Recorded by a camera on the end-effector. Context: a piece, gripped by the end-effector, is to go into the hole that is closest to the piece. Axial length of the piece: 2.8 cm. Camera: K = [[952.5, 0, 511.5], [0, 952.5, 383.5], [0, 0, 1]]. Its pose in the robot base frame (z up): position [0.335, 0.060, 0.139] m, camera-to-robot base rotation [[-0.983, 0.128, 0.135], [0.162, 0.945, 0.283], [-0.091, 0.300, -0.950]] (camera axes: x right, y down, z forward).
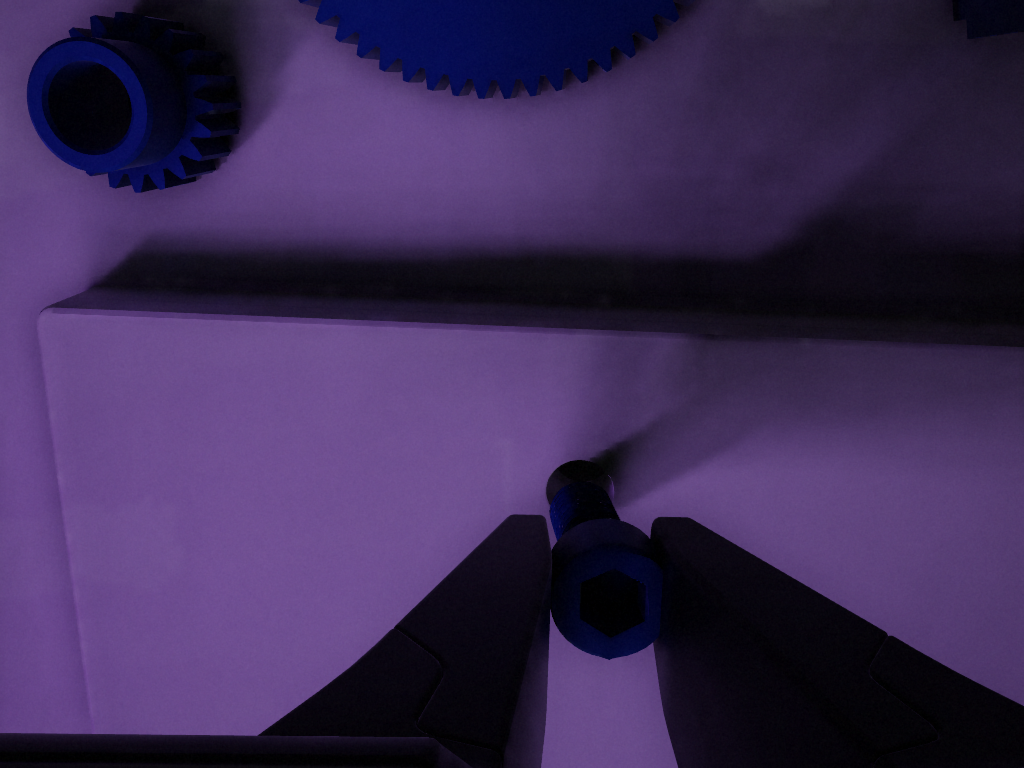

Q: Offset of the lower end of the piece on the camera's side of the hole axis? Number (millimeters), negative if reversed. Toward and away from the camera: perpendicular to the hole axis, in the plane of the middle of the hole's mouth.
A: -0.7
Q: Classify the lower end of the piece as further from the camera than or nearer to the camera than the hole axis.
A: further
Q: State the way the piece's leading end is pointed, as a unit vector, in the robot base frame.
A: [0.11, 0.08, -0.99]
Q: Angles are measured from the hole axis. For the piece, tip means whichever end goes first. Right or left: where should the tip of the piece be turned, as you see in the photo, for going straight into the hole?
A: right
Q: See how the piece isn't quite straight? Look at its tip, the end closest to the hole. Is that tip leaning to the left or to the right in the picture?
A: Left
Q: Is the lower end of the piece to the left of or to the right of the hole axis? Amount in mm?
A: 0.2 mm right
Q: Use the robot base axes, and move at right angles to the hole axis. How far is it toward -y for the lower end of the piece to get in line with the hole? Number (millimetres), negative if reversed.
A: +0.8
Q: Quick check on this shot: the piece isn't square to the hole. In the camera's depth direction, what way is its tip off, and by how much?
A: Away from the camera, 5°
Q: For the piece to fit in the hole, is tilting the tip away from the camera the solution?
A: No
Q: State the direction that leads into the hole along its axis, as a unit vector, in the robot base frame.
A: [0.00, 0.00, -1.00]
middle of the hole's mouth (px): [580, 491]
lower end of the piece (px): [580, 509]
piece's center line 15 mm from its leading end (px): [590, 553]
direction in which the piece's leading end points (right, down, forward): [-0.01, -0.21, 0.98]
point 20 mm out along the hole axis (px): [576, 562]
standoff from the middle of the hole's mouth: 4.0 mm
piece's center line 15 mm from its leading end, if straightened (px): [577, 564]
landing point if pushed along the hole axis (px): [581, 496]
